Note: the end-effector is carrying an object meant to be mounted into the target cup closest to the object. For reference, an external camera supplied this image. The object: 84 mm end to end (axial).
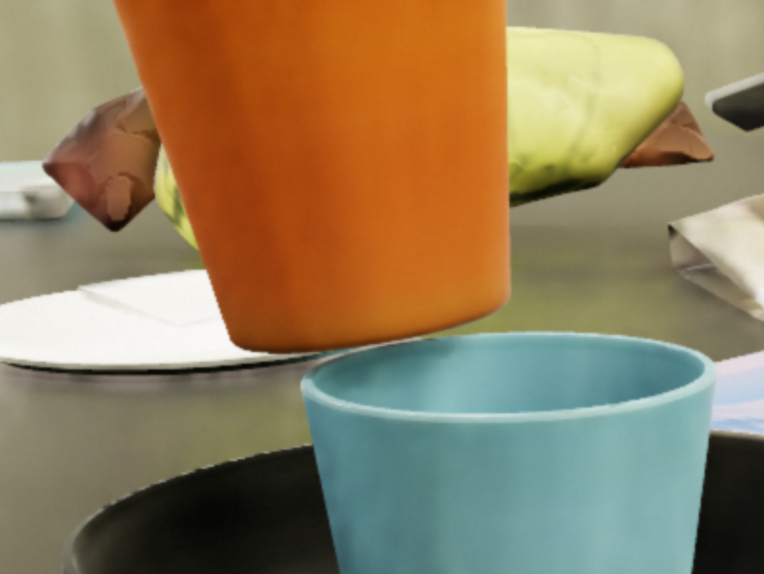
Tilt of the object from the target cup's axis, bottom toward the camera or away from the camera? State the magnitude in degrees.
1° toward

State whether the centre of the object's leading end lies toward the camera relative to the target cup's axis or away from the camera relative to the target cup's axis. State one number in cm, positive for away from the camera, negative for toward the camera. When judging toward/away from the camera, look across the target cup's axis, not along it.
2.1

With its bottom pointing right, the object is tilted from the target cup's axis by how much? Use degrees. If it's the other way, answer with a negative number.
7

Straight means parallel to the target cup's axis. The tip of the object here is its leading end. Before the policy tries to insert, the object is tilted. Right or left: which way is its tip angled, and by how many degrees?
Right, 7 degrees

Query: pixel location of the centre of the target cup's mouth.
(509,370)

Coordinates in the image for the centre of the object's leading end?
(372,324)

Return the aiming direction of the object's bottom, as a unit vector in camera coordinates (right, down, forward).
[0.14, 0.96, 0.26]

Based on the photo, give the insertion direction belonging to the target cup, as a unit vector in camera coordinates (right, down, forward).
[0.02, 0.96, 0.27]

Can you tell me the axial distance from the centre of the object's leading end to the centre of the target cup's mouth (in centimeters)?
0.6

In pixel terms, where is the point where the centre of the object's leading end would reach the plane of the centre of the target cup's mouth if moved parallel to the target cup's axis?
(373,353)

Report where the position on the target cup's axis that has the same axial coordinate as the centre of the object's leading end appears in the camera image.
(508,339)
